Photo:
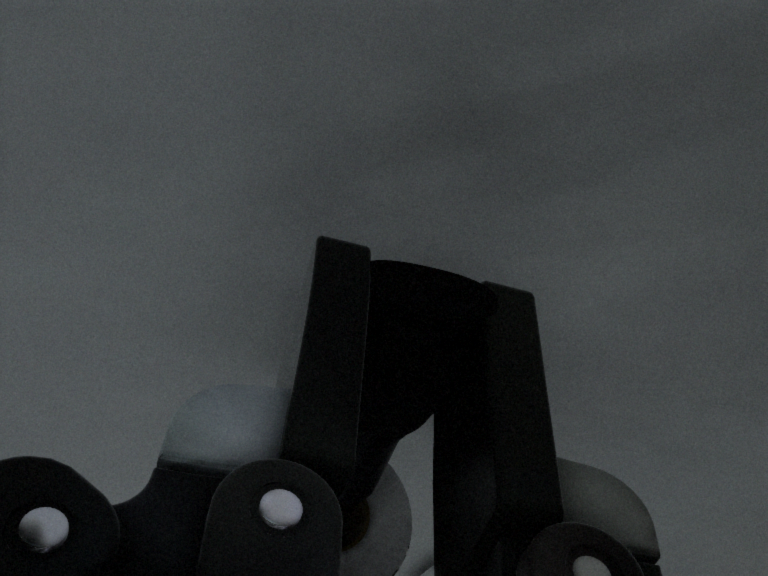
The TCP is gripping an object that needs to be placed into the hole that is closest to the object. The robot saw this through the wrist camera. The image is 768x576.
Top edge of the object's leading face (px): (344,446)
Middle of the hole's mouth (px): (329,512)
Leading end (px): (344,475)
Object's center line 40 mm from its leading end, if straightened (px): (425,356)
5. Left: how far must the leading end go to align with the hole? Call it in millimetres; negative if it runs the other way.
0
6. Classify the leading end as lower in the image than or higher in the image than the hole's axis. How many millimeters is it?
Higher, 3 mm
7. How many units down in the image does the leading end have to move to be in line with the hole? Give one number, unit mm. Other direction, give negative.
3
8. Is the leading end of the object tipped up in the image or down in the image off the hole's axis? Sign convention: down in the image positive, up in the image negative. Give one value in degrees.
7
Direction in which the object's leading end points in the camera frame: [-0.26, 0.65, 0.72]
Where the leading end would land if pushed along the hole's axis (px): (329,497)
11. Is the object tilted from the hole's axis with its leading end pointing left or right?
Right
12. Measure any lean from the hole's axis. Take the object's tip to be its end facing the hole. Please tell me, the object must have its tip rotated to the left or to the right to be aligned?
To the left.
